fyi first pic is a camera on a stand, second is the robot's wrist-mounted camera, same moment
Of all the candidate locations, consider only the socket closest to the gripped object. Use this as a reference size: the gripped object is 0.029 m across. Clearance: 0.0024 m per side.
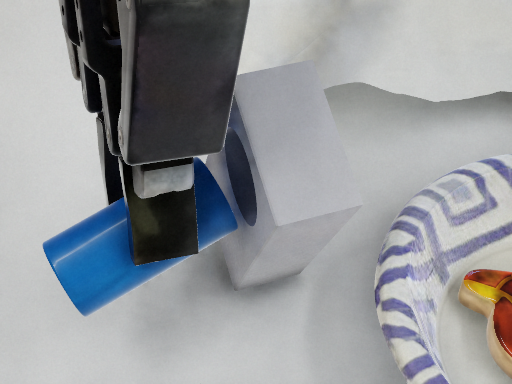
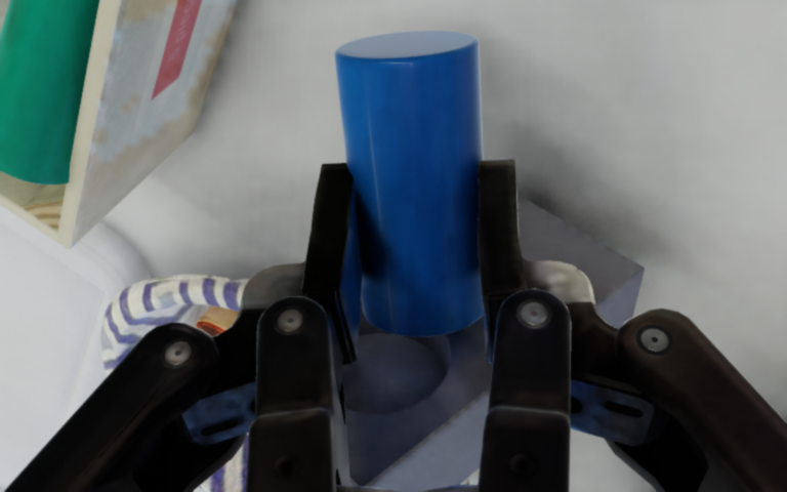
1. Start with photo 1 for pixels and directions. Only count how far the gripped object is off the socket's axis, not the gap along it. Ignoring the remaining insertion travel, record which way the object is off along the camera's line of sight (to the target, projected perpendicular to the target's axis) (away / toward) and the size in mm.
Away, 14 mm

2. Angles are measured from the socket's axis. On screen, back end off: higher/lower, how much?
Lower, 16°

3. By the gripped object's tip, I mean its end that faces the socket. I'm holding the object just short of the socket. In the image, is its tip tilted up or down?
Up

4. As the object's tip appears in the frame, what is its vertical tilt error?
Tip tilted up

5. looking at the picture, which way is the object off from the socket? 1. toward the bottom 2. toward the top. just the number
1

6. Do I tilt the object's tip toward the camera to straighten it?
No.

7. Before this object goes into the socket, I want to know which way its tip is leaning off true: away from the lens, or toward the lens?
Toward the lens
